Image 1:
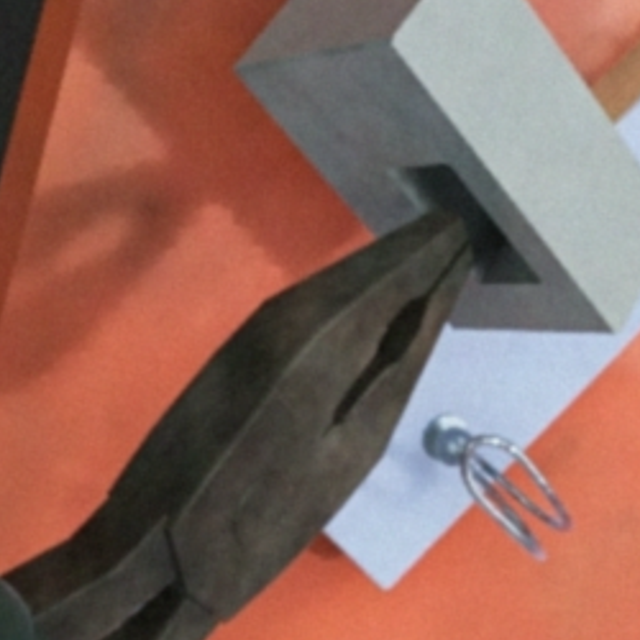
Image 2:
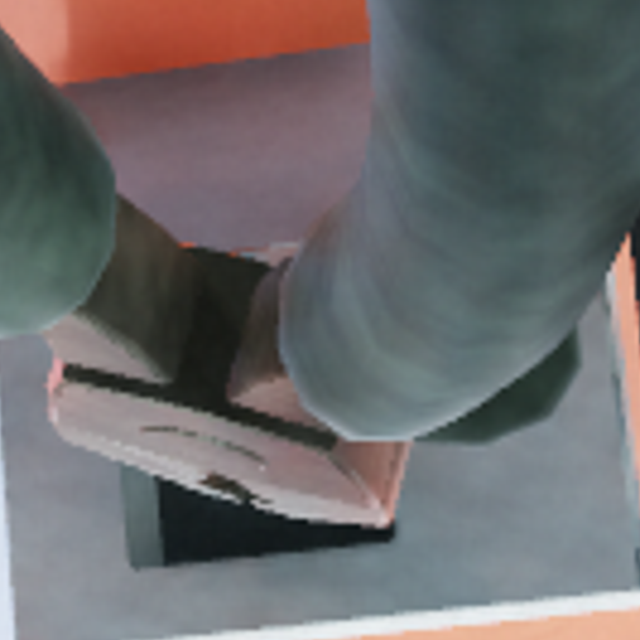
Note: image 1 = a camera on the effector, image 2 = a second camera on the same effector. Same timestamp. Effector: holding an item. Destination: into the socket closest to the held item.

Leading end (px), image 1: [456, 233]
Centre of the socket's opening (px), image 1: [464, 226]
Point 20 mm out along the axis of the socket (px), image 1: [386, 348]
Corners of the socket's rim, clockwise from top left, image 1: [384, 168], [448, 163], [544, 284], [479, 284]
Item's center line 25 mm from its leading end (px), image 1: [334, 370]
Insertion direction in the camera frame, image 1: [0.47, -0.70, 0.53]
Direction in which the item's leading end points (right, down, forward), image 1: [0.57, -0.62, 0.54]
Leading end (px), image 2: [256, 478]
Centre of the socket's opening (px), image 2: [255, 482]
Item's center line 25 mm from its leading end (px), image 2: [241, 422]
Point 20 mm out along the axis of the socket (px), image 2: [212, 457]
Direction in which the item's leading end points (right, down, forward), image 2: [0.08, 0.30, 0.95]
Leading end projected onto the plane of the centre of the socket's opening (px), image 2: [259, 480]
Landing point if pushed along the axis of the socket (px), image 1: [462, 224]
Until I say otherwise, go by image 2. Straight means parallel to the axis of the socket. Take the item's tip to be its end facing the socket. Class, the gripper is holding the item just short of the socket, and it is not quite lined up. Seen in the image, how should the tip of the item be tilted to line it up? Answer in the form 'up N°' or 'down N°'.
up 4°
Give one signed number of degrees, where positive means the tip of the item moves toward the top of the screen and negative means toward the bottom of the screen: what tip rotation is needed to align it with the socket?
4
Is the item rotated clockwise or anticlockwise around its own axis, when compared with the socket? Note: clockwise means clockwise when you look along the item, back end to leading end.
Clockwise
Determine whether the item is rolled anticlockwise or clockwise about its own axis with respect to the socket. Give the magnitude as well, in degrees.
21 degrees clockwise
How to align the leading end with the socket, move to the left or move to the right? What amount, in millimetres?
0.4 mm left
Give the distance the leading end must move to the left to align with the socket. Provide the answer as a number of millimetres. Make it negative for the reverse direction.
0.4
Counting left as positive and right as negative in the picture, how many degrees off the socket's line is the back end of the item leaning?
-7°
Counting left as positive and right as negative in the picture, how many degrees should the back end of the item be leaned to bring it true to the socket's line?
7°
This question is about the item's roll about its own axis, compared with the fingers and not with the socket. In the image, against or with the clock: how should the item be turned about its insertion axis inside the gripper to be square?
against the clock
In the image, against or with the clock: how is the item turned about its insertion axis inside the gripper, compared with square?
with the clock
